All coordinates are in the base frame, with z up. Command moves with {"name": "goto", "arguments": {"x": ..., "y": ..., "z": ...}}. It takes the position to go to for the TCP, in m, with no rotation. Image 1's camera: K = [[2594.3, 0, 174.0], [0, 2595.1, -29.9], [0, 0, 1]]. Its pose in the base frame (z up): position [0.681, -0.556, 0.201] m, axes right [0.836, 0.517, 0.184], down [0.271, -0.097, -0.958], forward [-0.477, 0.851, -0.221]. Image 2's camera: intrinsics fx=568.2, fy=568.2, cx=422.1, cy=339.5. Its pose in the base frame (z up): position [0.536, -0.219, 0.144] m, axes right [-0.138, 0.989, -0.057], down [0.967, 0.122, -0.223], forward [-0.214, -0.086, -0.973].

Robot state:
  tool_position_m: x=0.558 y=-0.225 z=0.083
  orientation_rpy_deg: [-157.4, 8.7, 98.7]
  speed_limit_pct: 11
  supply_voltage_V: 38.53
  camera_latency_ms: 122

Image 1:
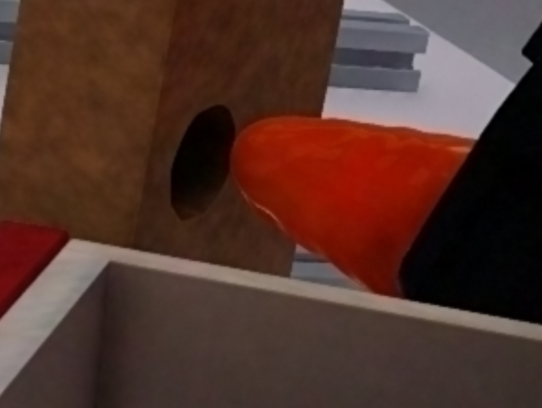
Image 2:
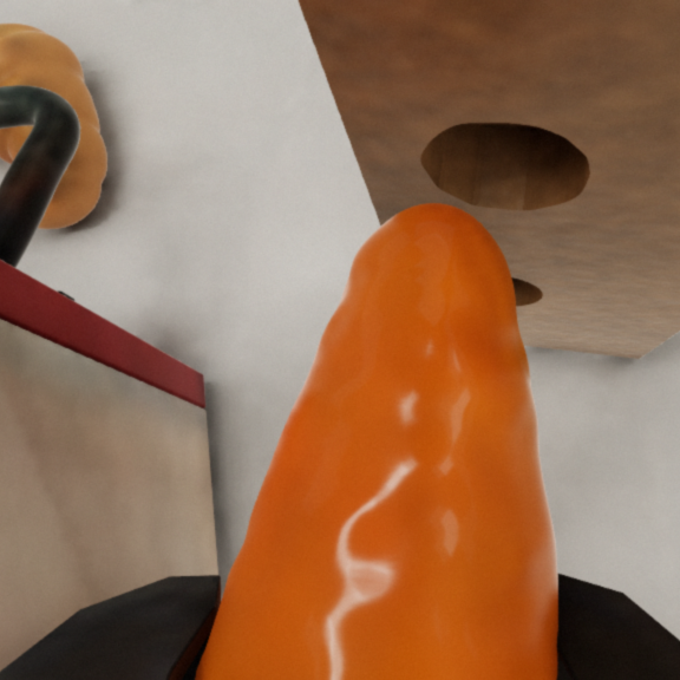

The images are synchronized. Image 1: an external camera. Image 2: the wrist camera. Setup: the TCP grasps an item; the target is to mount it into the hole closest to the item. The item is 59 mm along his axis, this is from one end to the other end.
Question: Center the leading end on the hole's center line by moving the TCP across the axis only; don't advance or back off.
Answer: {"name": "goto", "arguments": {"x": 0.558, "y": -0.219, "z": 0.077}}

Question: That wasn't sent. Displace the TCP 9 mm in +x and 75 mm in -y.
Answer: {"name": "goto", "arguments": {"x": 0.567, "y": -0.300, "z": 0.083}}
